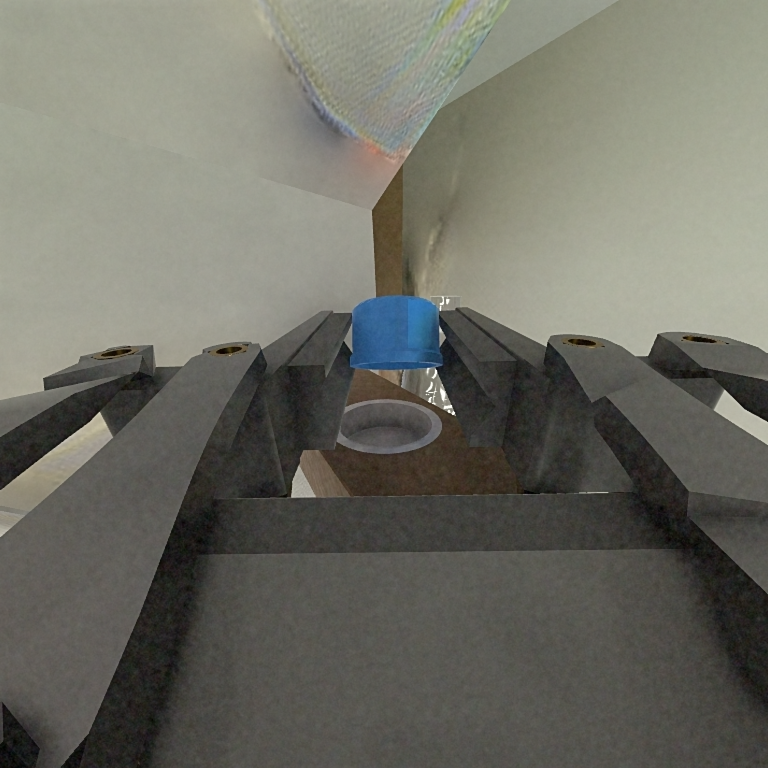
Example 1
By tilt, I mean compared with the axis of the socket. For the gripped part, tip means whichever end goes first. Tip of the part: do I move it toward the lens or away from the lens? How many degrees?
Away from the lens, 22°
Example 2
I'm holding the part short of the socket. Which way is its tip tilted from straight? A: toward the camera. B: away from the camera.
A
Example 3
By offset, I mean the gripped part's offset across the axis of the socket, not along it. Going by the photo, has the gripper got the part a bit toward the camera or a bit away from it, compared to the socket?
A bit toward the camera, 4.1 mm.
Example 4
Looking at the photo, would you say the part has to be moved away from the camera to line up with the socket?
Yes
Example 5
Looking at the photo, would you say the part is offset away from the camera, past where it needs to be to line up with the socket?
No
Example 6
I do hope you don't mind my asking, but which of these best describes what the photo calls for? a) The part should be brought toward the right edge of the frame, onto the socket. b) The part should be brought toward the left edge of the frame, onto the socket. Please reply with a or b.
b
